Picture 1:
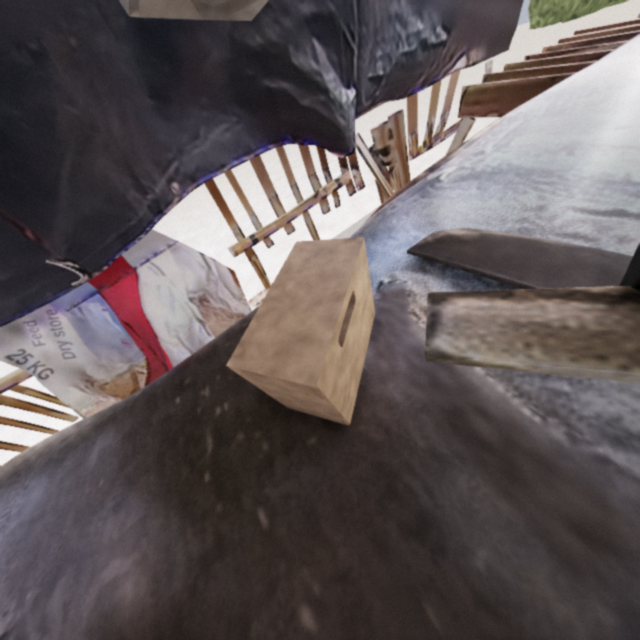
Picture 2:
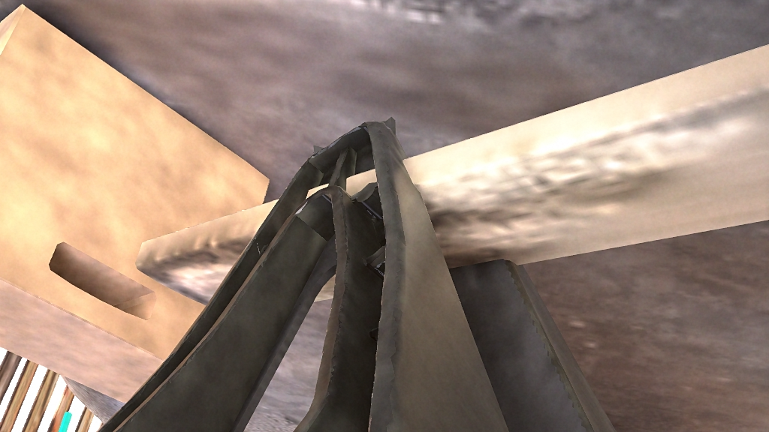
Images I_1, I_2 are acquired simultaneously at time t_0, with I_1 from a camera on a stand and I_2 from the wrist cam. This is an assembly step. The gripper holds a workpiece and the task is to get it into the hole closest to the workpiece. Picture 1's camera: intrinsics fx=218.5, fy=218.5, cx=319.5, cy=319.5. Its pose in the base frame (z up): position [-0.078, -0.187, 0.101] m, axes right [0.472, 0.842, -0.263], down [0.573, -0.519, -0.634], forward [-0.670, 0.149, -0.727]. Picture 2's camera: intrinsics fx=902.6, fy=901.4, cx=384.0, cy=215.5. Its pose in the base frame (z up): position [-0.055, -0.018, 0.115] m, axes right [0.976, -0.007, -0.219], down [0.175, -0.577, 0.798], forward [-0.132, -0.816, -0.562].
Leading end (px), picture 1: [426, 324]
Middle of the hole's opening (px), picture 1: [347, 317]
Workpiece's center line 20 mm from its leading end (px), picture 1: [512, 327]
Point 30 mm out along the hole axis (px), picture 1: [439, 326]
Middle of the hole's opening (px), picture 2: [104, 283]
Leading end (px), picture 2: [191, 280]
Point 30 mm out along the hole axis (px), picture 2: [198, 247]
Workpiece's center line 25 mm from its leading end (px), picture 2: [281, 259]
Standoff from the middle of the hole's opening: 26 mm
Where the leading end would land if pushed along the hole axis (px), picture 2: [109, 308]
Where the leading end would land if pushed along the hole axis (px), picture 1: [343, 317]
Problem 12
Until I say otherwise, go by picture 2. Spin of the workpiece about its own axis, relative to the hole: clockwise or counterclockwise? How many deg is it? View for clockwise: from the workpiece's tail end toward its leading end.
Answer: 3 degrees counterclockwise
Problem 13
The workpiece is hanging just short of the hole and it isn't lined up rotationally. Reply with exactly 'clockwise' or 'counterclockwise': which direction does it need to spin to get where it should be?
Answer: clockwise
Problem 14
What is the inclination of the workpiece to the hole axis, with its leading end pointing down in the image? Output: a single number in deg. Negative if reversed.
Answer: -3
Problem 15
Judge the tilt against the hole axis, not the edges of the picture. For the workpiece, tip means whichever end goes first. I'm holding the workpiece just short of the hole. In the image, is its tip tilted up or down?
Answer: Up
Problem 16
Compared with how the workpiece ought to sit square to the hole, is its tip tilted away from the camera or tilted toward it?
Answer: Away from the camera
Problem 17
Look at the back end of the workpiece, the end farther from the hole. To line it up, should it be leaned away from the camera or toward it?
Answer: Away
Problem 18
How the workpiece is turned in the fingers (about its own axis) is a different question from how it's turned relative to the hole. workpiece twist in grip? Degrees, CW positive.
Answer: -8°
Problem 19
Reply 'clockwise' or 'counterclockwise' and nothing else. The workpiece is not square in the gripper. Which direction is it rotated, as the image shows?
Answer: counterclockwise
